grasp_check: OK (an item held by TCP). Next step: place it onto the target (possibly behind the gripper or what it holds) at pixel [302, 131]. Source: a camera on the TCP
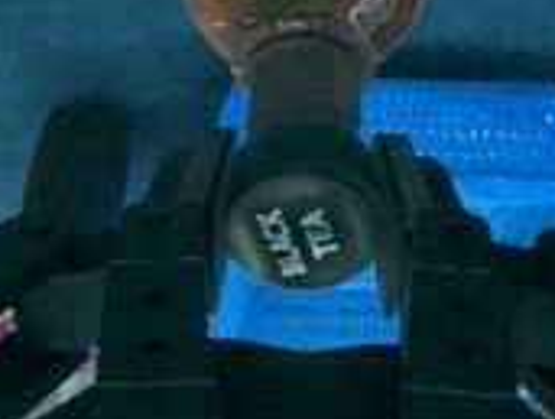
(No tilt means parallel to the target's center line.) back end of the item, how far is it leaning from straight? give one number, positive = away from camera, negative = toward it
-21°

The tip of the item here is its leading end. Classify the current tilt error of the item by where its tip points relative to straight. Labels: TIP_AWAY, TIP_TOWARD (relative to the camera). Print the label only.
TIP_AWAY
